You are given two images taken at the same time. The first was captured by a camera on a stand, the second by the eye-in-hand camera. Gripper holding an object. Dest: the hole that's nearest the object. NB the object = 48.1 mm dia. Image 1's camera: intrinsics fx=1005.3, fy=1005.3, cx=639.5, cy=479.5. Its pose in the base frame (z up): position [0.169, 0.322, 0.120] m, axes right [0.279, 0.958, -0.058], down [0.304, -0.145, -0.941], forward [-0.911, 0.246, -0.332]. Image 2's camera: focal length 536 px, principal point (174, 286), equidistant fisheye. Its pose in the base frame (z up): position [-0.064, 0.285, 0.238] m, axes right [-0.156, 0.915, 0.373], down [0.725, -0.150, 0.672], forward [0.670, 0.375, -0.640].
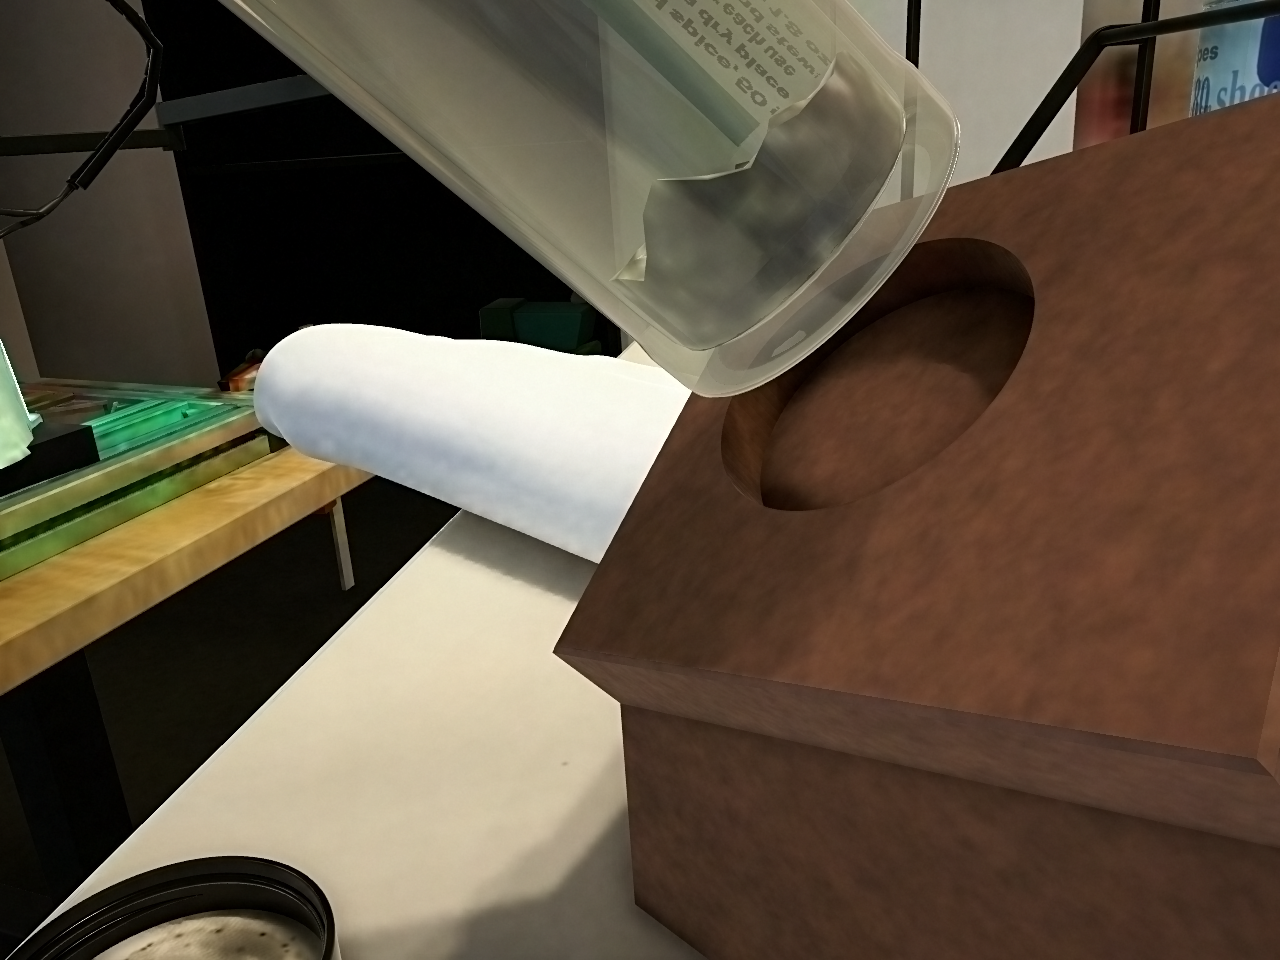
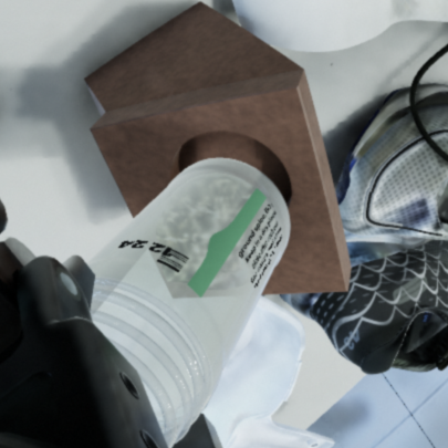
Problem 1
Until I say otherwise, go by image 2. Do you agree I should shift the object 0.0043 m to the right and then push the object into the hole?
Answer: Not yet. That move goes the wrong way. Tilt the object's tail end 7° to the right and 9° further from the camera, pivoting on its leading end. Shift the object 0.0043 m to the left. Then slide it straight in.
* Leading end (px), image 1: (816, 257)
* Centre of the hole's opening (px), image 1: (862, 367)
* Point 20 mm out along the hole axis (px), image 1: (783, 269)
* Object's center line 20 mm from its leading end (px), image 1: (706, 154)
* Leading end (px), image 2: (228, 217)
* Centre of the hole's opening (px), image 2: (229, 186)
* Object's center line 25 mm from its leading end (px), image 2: (204, 249)
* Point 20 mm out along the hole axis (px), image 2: (216, 215)
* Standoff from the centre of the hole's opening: 0.0181 m
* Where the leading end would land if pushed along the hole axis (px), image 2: (239, 190)
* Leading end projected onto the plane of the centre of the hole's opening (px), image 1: (886, 347)
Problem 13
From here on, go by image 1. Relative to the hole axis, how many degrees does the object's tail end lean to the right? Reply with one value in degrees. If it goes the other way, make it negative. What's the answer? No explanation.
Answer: -8
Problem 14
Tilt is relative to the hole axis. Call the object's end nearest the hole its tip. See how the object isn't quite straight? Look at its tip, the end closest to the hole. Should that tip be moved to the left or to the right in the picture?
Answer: Left
